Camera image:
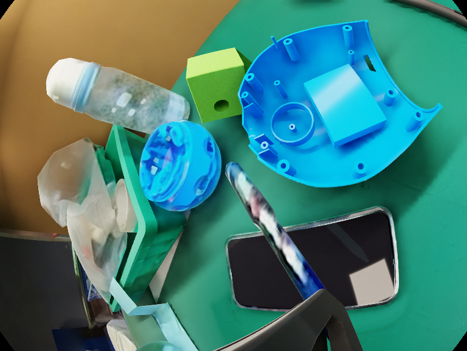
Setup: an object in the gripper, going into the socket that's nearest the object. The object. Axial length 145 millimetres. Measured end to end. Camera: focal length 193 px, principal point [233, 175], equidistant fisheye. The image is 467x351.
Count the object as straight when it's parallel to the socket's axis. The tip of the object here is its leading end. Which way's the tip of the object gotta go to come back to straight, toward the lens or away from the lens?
Toward

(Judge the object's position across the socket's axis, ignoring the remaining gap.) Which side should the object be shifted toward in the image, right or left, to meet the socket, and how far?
Right, 2.3 mm

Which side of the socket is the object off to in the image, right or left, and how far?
Left, 2.3 mm
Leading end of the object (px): [229, 165]
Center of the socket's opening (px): [221, 105]
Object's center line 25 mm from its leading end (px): [244, 186]
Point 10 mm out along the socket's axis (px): [222, 111]
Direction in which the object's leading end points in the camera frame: [-0.38, -0.58, 0.72]
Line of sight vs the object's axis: 41°
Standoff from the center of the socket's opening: 74.4 mm
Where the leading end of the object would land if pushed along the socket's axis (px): [219, 105]
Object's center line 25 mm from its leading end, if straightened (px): [235, 195]
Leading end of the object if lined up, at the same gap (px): [233, 165]
